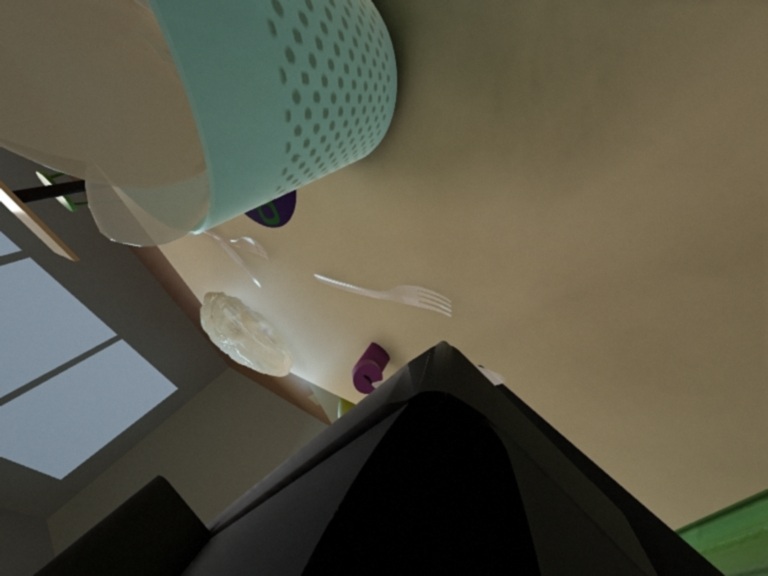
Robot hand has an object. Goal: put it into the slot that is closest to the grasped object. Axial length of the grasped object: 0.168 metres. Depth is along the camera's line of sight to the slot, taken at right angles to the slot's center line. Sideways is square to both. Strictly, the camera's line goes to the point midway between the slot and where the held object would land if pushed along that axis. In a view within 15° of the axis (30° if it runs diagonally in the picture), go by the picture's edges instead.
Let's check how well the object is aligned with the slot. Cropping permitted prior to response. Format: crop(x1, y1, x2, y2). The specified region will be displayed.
crop(330, 330, 430, 430)
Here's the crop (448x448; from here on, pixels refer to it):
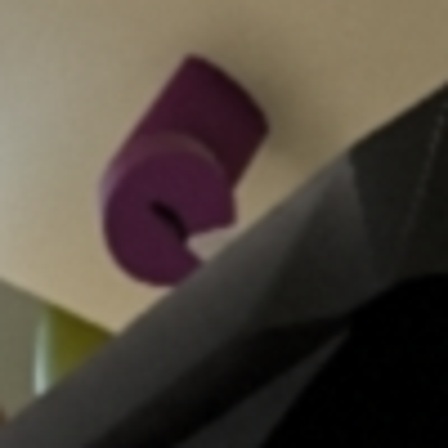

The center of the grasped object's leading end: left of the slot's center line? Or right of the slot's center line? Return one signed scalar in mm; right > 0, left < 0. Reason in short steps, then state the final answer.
Leading end at [202, 258], slot at [171, 219]
Gap along the axis ≈ 23.0 mm
Pushed straight in, it lands at [184, 218]
Its miss has a component of 13.1 px right
Scale that way ≈ 4.42 px/mm
Offset = 13.1 / 4.42 = 3.0 mm
Final answer: 3.0
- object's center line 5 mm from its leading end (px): [207, 257]
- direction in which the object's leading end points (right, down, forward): [-0.24, 0.42, 0.87]
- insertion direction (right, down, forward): [-0.21, 0.02, 0.98]
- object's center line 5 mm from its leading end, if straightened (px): [206, 268]
